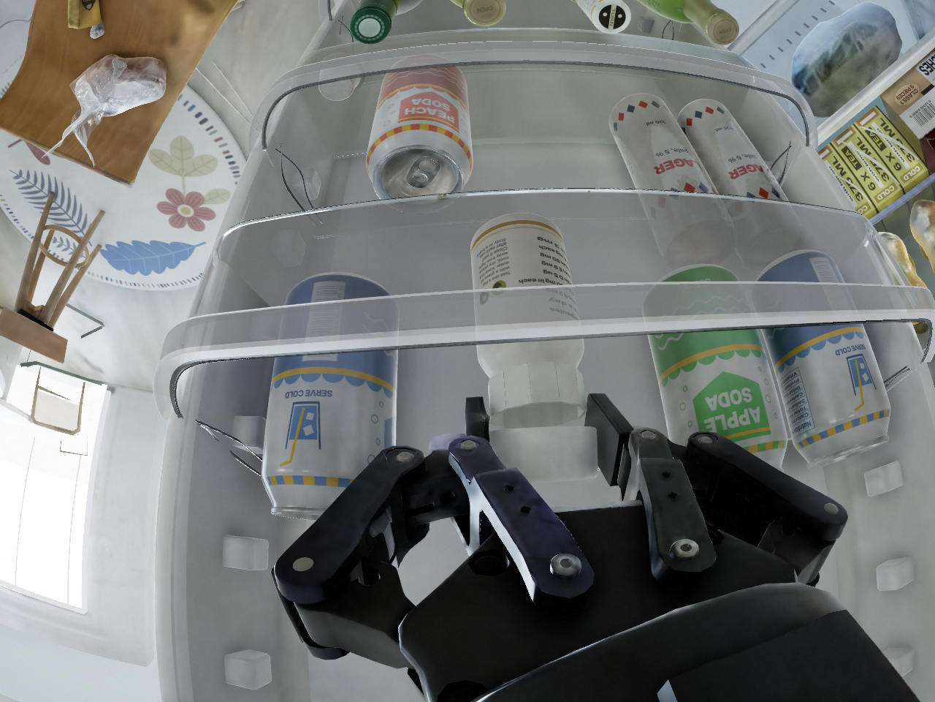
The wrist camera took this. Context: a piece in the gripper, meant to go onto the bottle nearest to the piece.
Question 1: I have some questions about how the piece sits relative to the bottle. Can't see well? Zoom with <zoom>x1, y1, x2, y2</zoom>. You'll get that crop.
<zoom>440, 350, 620, 530</zoom>
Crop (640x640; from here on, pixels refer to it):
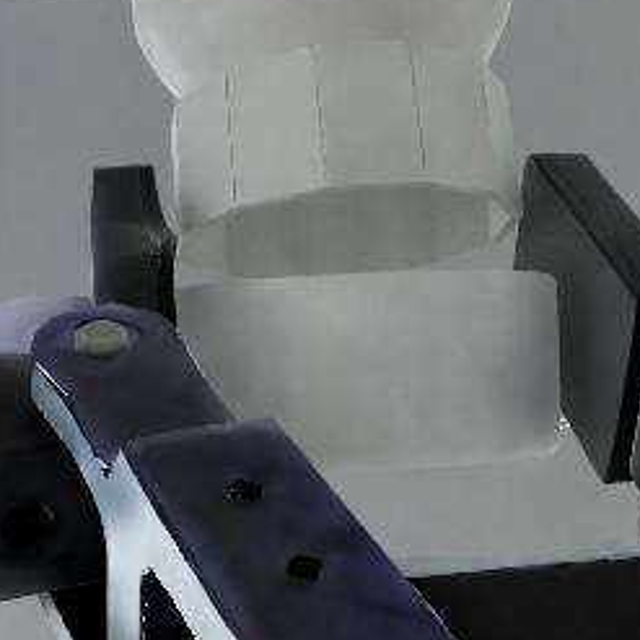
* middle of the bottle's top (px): (349, 240)
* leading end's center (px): (351, 290)
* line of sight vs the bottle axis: 74°
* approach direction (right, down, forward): [-0.04, -0.90, 0.42]
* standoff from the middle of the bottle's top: 5.7 mm
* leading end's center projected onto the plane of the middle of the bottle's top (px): (346, 239)
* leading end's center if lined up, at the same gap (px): (354, 291)

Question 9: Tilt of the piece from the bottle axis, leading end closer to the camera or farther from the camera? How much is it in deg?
closer, 9°

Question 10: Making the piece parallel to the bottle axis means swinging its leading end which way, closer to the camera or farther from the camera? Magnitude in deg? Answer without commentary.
farther, 9°

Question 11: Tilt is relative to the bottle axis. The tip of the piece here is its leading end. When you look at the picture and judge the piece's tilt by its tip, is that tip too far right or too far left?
The tip is too far right.

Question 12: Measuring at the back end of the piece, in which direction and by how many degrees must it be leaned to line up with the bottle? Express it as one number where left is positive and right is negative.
-3°

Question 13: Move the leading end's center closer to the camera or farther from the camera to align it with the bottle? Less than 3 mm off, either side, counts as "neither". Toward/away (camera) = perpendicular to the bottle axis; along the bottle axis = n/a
neither
